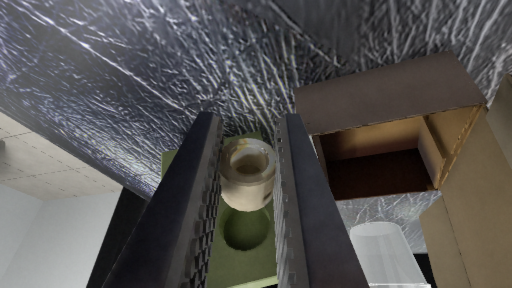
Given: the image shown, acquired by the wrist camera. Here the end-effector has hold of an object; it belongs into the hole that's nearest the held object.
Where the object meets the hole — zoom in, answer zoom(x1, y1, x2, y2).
zoom(190, 138, 340, 288)
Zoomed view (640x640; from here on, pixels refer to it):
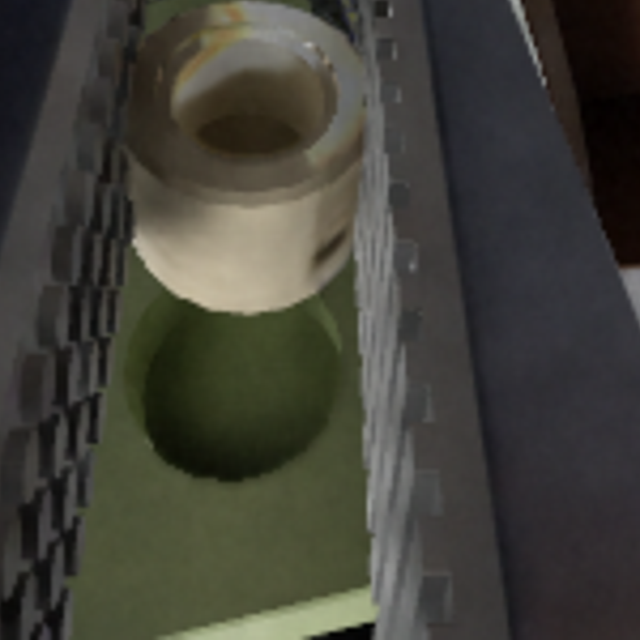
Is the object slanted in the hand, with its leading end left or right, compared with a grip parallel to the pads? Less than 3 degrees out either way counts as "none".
none
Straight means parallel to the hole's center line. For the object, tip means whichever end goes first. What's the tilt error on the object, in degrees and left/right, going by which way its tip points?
9° left
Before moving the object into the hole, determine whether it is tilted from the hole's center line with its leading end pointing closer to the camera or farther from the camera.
closer
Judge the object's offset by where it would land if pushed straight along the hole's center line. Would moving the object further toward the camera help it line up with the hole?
Yes
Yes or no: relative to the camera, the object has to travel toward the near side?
Yes
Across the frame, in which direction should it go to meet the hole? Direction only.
left
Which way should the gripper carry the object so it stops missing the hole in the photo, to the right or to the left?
It should carry it to the left.
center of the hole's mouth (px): [232, 363]
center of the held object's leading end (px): [245, 213]
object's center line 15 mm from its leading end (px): [247, 102]
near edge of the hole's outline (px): [269, 473]
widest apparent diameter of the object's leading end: 228 px
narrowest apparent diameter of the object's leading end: 195 px
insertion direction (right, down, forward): [0.10, 0.58, 0.81]
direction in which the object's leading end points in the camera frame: [-0.03, 0.68, 0.74]
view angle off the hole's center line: 20 degrees
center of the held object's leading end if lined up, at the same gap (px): [184, 248]
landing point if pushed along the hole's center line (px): [280, 335]
